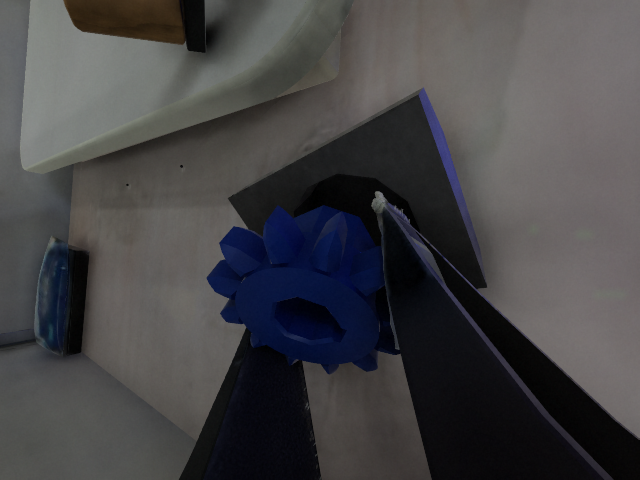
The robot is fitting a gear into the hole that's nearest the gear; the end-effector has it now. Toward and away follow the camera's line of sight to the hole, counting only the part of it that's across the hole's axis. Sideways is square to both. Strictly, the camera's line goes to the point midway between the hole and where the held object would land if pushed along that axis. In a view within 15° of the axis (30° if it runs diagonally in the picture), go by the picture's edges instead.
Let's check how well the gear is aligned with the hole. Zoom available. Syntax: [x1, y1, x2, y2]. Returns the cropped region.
[210, 100, 470, 360]
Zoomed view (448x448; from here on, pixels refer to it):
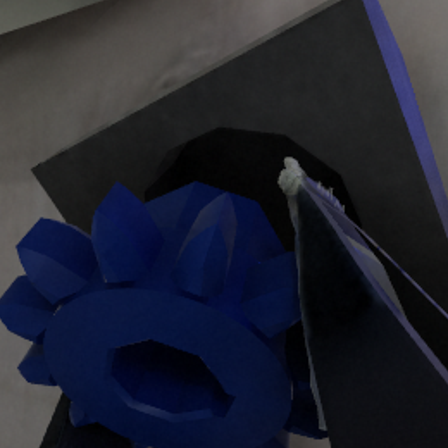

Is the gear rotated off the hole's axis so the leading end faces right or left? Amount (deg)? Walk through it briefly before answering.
Leading end at (207, 248)
30 mm back along its center line: (162, 384)
If it were straight, that would be at (132, 369)
The difference has a component of 32.9 px right
At about 7.57 px/mm, that's 32.9 / 7.57 = 4.3 mm
Its back end leans asin(4.3 / 30) = 8° that way, so its leading end points left
Answer: Left, 8°

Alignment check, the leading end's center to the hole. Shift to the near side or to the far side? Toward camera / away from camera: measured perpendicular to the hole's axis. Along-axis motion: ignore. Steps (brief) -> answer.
Leading end at (207, 248), hole at (244, 235)
Gap along the axis ≈ 12.6 mm
Pushed straight in, it lands at (227, 215)
Its miss has a component of 9.6 px to the near side
Scale that way ≈ 4.02 px/mm
Offset = 9.6 / 4.02 = 2.4 mm
Answer: Far side

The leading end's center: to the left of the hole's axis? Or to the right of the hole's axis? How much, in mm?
Left, 5.1 mm

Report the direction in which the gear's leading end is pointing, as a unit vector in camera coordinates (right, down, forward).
[0.23, -0.59, 0.78]

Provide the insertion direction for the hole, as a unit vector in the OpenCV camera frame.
[0.36, -0.52, 0.77]
